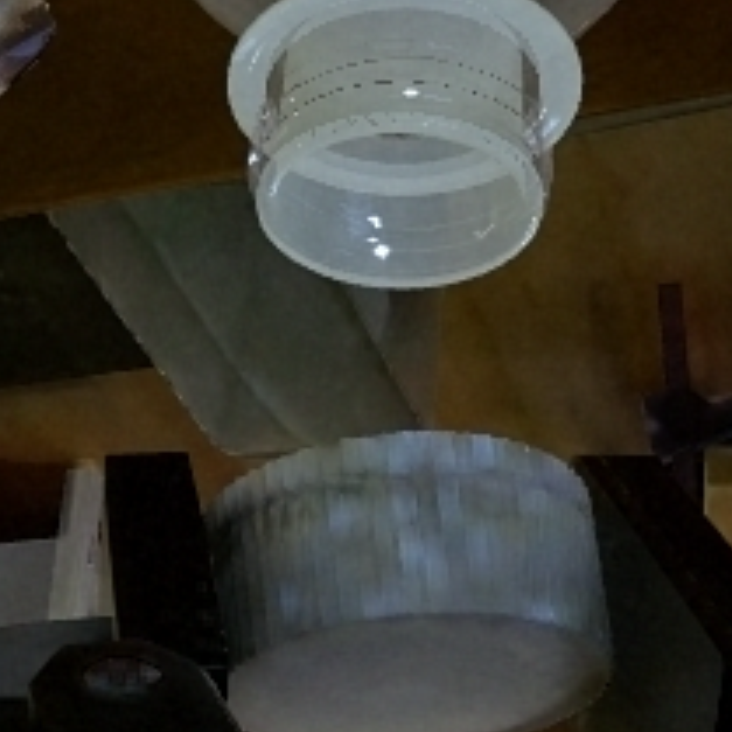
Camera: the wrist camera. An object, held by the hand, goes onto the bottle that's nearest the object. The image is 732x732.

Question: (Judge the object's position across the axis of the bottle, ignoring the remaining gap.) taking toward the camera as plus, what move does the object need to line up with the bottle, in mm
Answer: -4.0 mm
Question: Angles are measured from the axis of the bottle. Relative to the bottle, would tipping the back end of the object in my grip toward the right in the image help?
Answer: No
